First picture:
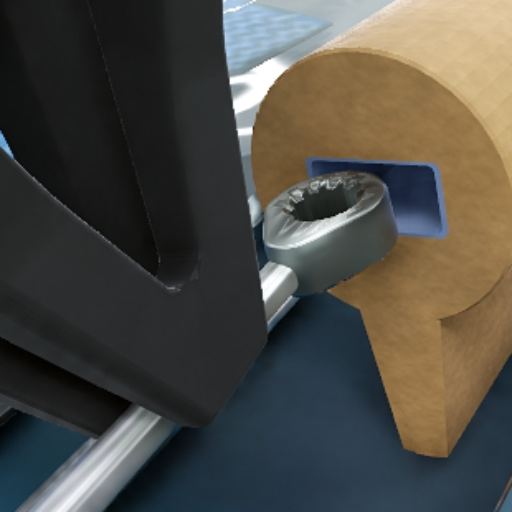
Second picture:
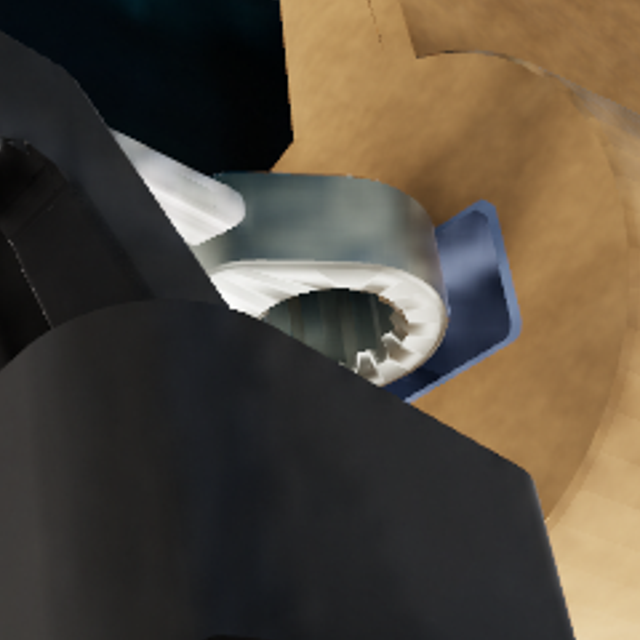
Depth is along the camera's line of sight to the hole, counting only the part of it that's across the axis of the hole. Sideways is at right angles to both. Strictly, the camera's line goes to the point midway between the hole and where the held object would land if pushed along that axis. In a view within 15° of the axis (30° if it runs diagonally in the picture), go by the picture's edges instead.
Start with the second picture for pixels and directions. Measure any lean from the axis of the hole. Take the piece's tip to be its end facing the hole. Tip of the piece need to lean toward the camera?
No

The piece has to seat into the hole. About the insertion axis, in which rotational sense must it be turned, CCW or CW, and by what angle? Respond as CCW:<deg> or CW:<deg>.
CW:2

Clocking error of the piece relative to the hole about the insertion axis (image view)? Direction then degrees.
CCW 2 deg

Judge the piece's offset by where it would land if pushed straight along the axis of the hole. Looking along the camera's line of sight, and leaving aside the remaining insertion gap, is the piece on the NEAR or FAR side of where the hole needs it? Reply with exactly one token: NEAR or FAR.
NEAR

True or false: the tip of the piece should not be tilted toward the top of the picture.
False

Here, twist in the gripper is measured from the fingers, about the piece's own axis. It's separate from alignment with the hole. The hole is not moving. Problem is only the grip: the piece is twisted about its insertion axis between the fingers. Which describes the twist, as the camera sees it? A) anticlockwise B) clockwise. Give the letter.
B

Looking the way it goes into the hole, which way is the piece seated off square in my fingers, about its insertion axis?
Clockwise

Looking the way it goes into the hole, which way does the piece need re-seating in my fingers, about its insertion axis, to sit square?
Counterclockwise
